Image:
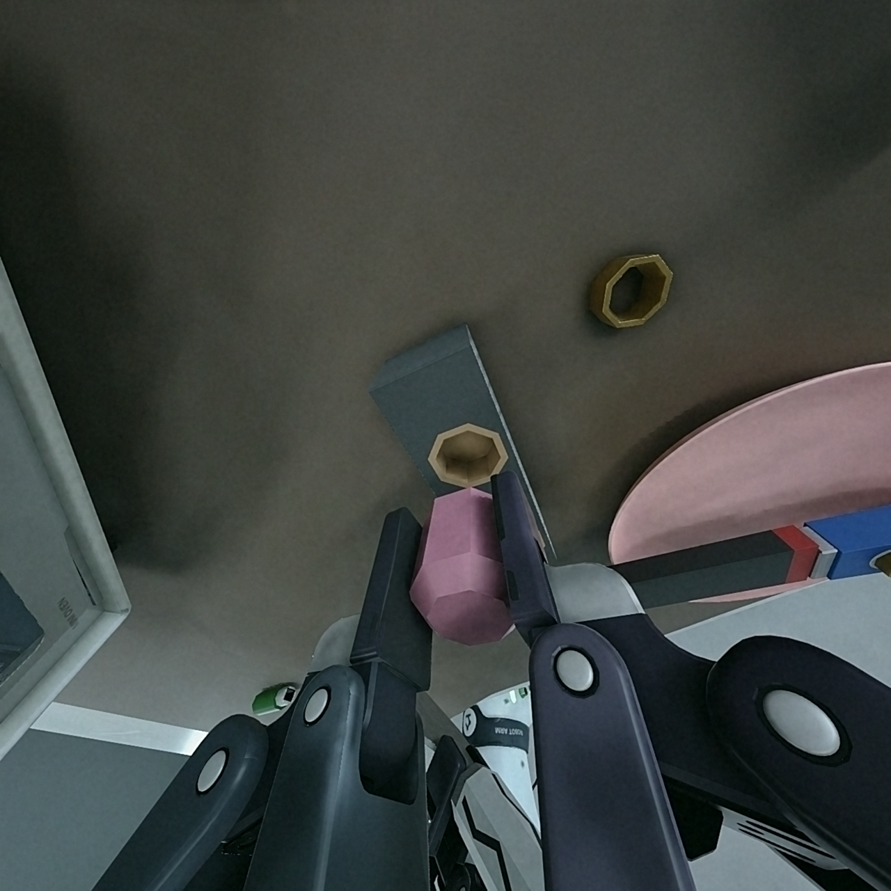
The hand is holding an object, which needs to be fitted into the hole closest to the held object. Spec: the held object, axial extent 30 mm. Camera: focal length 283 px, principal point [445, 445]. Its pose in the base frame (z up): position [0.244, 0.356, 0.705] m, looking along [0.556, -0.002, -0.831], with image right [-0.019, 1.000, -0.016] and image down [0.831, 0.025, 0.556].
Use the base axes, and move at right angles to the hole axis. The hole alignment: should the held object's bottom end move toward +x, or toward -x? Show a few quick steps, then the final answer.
Move to the right ≈ 1.1 mm, along [-0.12, 0.99, 0.00]
Move away from the viewer ≈ 10.3 mm, along [0.99, 0.12, 0.00]
x: 1.1 × -0.12 + 10.3 × 0.99 = 10.1 mm
=> +x
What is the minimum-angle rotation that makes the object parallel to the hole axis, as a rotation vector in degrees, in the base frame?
[-4, 8, 0]
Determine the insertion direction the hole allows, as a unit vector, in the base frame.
[0.00, 0.00, -1.00]
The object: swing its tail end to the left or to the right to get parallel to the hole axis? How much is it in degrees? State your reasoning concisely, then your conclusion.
Leading end at [470, 526]
30 mm back along its center line: [469, 619]
If it were straight, that would be at [478, 630]
The difference has a component of 7.0 px to the left
At about 4.45 px/mm, that's 7.0 / 4.45 = 1.6 mm
Its tail end leans asin(1.6 / 30) = 3° that way, so its leading end points to the right
=> Right, 3°
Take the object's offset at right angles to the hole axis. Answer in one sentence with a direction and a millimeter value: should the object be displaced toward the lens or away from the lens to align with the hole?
It should be displaced 10.3 mm away from the lens.
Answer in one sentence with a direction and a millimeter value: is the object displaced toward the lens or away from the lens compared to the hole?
It is displaced 10.3 mm toward the lens.
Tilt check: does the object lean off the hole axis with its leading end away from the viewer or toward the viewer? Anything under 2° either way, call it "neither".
Away
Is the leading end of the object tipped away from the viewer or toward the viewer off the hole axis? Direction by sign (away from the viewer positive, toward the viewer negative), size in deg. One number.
9
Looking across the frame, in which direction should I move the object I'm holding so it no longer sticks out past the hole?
To the right.
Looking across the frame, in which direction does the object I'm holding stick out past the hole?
To the left.
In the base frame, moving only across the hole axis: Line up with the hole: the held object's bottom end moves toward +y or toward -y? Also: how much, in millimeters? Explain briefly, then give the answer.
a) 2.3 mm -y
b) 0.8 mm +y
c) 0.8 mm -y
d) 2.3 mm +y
Move to the right ≈ 1.1 mm, along [-0.12, 0.99, 0.00]
Move away from the viewer ≈ 10.3 mm, along [0.99, 0.12, 0.00]
y: 1.1 × 0.99 + 10.3 × 0.12 = 2.3 mm
=> d
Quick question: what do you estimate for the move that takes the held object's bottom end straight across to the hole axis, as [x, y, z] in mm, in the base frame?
[10.1, 2.4, 0.0]
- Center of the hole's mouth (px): [467, 458]
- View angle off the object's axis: 41°
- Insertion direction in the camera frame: [0.02, -0.56, 0.83]
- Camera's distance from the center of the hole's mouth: 13.8 cm
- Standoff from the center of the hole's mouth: 50.2 mm
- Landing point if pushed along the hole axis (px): [464, 440]
